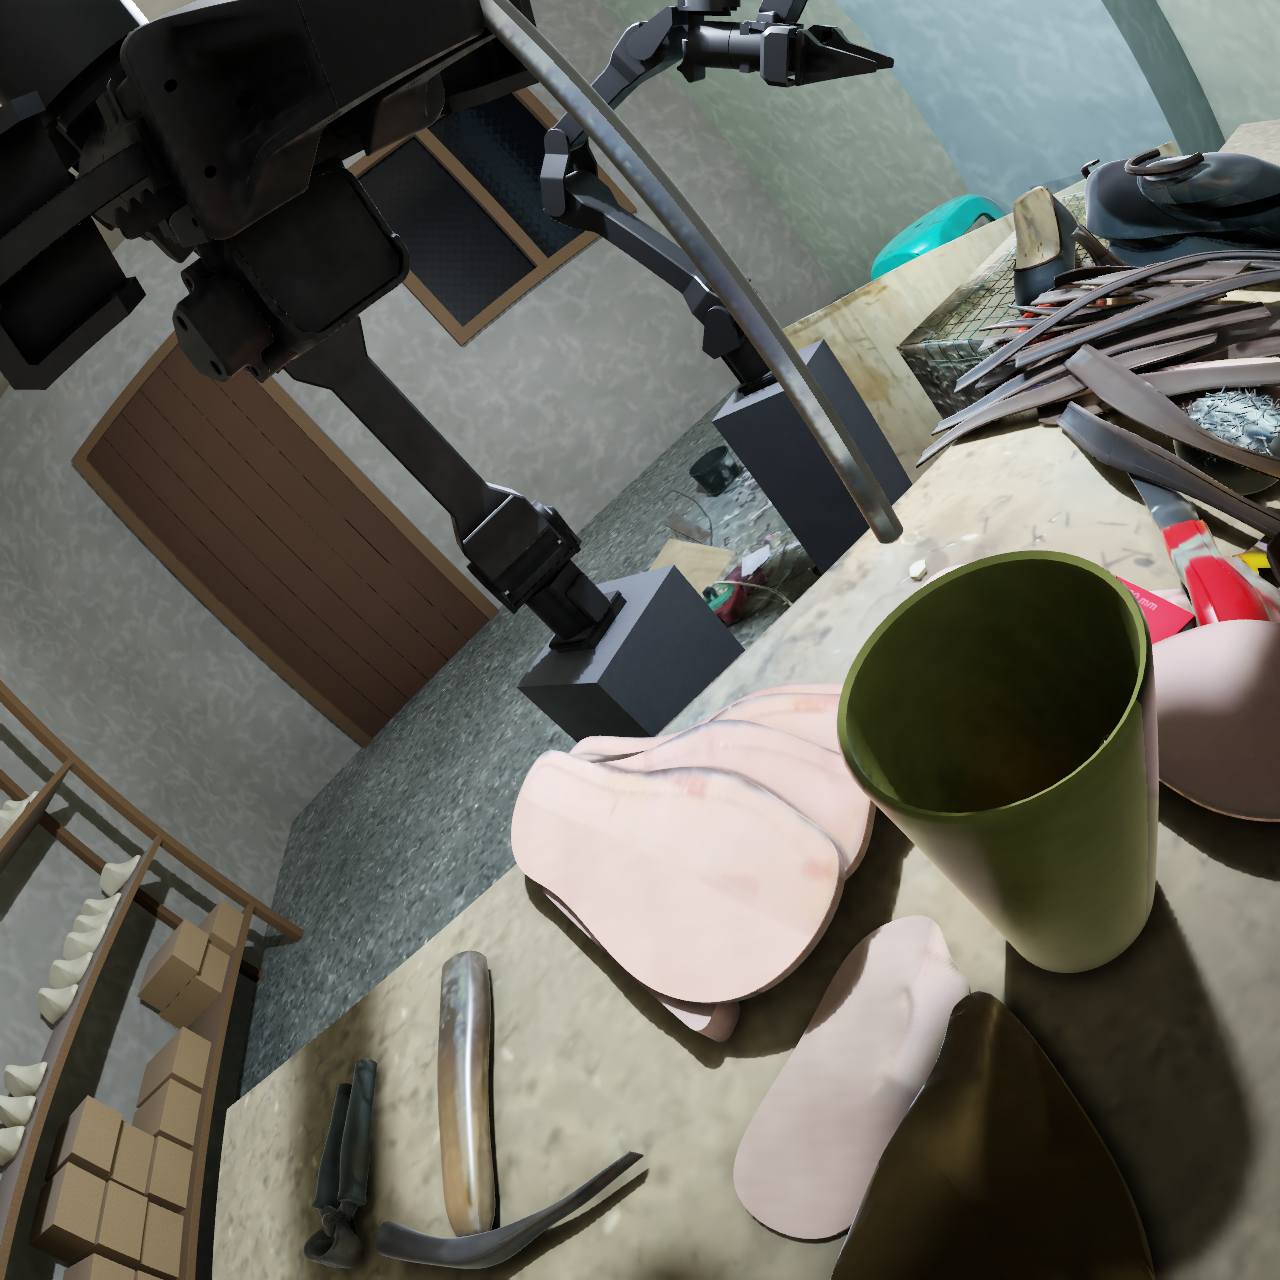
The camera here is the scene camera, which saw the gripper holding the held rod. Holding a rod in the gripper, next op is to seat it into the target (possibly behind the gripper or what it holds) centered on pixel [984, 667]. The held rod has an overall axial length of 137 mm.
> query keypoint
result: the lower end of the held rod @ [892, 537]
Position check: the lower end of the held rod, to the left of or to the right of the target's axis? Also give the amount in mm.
Left, 4.4 mm

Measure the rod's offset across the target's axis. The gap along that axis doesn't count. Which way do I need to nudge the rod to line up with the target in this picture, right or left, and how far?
Right, 4.4 mm

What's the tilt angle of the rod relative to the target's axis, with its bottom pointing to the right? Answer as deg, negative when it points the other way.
-0.9

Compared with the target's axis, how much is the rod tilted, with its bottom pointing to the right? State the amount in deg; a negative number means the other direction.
-0.9

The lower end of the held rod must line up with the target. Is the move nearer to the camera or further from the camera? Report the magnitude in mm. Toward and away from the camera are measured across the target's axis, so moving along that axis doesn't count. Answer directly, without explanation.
Nearer, 18.0 mm

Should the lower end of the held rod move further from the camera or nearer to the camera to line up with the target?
Nearer

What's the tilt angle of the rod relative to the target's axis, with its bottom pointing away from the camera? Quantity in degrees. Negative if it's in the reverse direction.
0.2

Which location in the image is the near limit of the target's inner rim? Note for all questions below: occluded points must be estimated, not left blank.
[1042, 790]

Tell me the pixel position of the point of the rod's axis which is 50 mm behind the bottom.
[766, 336]

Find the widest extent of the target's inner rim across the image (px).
320 px

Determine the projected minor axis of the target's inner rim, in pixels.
231 px

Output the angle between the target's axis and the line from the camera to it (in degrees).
45.5°

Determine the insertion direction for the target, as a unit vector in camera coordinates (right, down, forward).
[0.62, 0.66, 0.43]

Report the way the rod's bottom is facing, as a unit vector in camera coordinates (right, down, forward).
[0.60, 0.67, 0.44]

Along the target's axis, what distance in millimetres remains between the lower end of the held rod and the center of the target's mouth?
28.6 mm

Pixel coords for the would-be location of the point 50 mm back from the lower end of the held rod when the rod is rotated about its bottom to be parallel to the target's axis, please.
[763, 338]

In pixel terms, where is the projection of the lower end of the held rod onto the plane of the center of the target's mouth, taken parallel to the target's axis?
[943, 628]
